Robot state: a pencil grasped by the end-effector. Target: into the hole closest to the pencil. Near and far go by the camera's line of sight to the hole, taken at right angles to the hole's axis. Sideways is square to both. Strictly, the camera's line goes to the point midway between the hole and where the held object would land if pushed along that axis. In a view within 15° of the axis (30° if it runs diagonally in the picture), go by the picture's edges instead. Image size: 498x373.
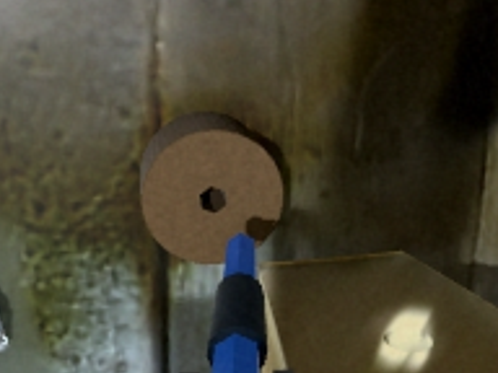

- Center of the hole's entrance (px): (213, 199)
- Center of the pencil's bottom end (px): (241, 247)
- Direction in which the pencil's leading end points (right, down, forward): [0.09, 0.05, 0.99]
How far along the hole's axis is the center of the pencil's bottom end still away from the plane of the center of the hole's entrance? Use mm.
Hard to tell at this size: probably 17 to 42 mm. A closer look would settle it.
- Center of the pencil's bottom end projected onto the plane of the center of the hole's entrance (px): (226, 210)
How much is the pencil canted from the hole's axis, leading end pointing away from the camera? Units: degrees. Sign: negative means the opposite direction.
+9.8
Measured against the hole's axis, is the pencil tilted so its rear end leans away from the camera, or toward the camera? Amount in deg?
Toward, 9.8°
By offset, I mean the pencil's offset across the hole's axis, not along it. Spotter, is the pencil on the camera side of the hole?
No
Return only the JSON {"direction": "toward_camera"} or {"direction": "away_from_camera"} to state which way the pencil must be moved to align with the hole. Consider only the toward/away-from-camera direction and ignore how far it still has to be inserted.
{"direction": "toward_camera"}
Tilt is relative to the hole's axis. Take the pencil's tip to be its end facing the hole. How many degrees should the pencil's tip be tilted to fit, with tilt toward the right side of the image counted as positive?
-6.3°
